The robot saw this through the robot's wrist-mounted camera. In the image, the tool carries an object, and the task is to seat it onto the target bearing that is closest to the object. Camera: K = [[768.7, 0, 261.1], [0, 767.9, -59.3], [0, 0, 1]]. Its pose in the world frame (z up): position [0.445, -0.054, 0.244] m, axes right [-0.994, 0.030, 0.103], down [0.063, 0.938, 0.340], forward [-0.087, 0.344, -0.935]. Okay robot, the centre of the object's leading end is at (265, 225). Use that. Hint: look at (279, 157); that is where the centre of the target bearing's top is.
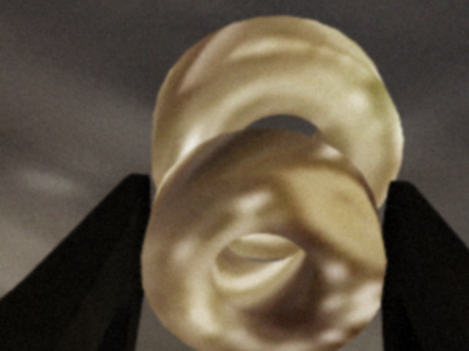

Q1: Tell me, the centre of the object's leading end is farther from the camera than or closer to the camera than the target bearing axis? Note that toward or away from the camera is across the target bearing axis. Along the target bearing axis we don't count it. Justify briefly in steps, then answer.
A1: Leading end at (265, 225), target bearing at (279, 157)
Gap along the axis ≈ 8.5 mm
Pushed straight on, it lands at (259, 188)
Its miss has a component of 26.6 px farther from the camera
Scale that way ≈ 5.22 px/mm
Offset = 26.6 / 5.22 = 5.1 mm
Final answer: farther

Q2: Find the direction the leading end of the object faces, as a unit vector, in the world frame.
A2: [-0.14, 0.01, -0.99]

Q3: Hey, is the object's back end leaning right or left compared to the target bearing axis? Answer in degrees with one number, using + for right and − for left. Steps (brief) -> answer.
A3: Leading end at (265, 225)
10 mm back along its center line: (262, 275)
If it were straight, that would be at (273, 274)
The difference has a component of 9.9 px left
At about 7.29 px/mm, that's 9.9 / 7.29 = 1.4 mm
Its back end leans asin(1.4 / 10) = 8° that way, so its leading end points right
Final answer: -8

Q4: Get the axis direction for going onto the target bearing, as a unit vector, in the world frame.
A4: [0.00, 0.00, -1.00]

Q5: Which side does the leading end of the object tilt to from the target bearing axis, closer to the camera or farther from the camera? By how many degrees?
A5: 1° farther

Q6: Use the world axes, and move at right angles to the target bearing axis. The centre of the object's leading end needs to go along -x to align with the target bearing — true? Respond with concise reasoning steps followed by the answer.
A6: Move right ≈ 3.9 mm, along [-0.99, -0.12, 0.00]
Move farther from the camera ≈ -5.1 mm, along [-0.12, 0.99, 0.00]
x: 3.9 × -0.99 + -5.1 × -0.12 = -3.2 mm
Final answer: yes

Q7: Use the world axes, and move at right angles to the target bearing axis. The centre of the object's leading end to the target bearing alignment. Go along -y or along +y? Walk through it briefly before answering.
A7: Move right ≈ 3.9 mm, along [-0.99, -0.12, 0.00]
Move farther from the camera ≈ -5.1 mm, along [-0.12, 0.99, 0.00]
y: 3.9 × -0.12 + -5.1 × 0.99 = -5.5 mm
Final answer: -y
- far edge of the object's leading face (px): (281, 312)
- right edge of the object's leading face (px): (378, 213)
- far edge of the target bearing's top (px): (296, 256)
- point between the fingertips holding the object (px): (266, 212)
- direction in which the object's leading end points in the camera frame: [0.04, -0.34, 0.94]
